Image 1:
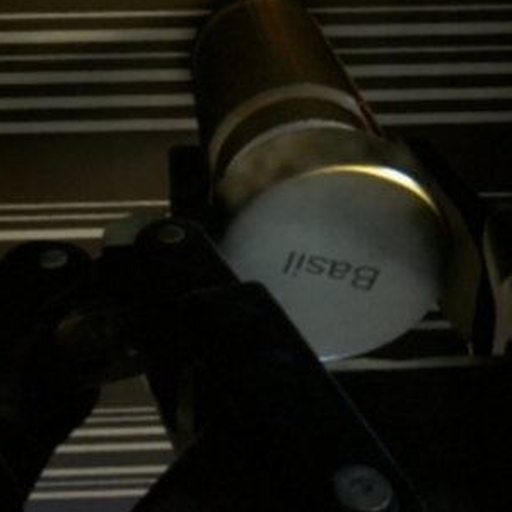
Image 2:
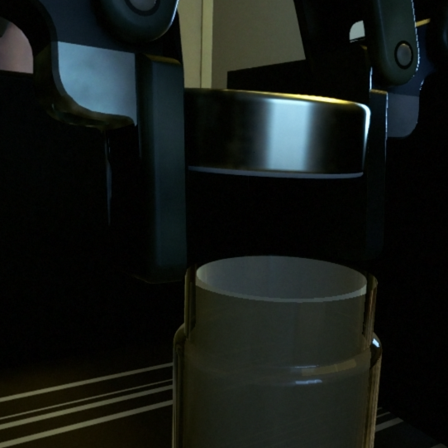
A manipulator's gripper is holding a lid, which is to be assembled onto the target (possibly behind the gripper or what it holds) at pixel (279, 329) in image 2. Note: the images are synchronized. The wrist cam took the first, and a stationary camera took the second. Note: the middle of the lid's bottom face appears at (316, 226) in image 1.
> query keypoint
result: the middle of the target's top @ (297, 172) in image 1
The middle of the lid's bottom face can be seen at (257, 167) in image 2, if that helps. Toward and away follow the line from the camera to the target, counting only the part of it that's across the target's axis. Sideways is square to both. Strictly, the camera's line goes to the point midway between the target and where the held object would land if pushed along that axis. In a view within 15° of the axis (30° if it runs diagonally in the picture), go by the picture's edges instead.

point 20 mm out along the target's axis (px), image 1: (313, 219)
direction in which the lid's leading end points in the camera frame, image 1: [-0.03, -0.46, 0.89]
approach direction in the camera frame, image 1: [-0.03, -0.45, 0.89]
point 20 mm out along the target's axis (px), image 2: (284, 236)
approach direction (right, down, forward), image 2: [-0.06, 0.98, 0.20]
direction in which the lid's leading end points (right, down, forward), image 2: [-0.07, 0.97, 0.22]
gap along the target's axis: 33.4 mm
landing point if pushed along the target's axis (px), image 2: (251, 320)
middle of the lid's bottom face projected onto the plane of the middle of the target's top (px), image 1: (288, 145)
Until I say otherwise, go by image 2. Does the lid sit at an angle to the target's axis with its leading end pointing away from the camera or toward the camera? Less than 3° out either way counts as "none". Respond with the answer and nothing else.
none
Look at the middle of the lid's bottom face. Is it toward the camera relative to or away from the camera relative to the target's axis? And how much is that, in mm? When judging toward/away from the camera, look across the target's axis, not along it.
4.7 mm away
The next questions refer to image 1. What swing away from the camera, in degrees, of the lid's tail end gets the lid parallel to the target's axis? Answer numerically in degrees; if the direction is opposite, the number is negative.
-1
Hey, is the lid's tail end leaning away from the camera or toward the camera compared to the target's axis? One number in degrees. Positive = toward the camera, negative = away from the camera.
-1
